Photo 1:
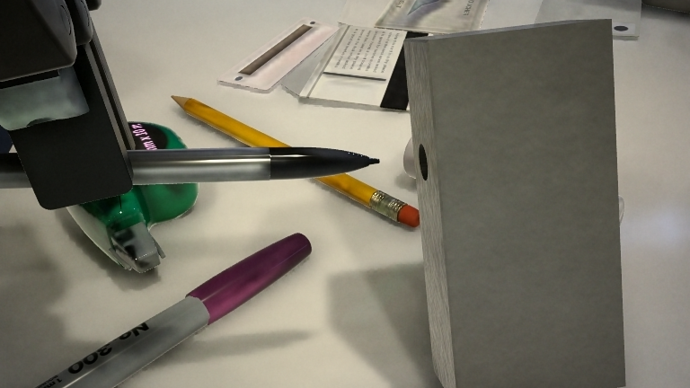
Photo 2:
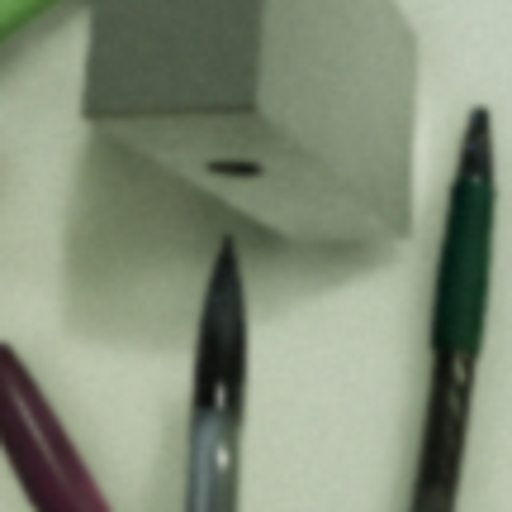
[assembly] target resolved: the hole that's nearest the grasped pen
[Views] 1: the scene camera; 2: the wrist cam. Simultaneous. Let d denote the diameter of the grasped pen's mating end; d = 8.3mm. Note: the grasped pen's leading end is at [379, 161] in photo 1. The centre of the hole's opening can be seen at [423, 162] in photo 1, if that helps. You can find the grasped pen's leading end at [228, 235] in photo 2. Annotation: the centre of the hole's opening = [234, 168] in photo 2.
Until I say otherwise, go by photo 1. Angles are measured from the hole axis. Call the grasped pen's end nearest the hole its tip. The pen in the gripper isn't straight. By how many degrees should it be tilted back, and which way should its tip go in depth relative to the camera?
5°, tip toward the camera
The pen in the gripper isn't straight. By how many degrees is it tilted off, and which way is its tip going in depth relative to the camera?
5°, tip away from the camera
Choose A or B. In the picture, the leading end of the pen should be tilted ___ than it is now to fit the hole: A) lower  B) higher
B
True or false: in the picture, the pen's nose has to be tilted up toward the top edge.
True
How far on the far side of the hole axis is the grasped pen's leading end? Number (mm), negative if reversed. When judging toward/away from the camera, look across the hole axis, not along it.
-1
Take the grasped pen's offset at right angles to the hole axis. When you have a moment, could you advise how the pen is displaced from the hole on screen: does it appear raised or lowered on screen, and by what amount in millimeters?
Raised, 2 mm
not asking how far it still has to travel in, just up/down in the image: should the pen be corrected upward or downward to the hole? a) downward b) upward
a
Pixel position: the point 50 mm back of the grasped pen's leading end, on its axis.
[181, 165]
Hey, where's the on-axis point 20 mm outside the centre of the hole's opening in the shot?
[347, 172]
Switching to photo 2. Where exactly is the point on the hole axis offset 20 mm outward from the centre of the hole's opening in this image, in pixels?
[226, 289]
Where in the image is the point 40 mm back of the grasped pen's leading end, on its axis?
[213, 486]
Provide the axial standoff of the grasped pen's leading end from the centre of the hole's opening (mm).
12 mm
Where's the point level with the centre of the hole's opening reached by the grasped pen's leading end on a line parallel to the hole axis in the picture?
[233, 165]
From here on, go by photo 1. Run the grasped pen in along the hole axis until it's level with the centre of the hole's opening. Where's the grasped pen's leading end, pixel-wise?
[422, 155]
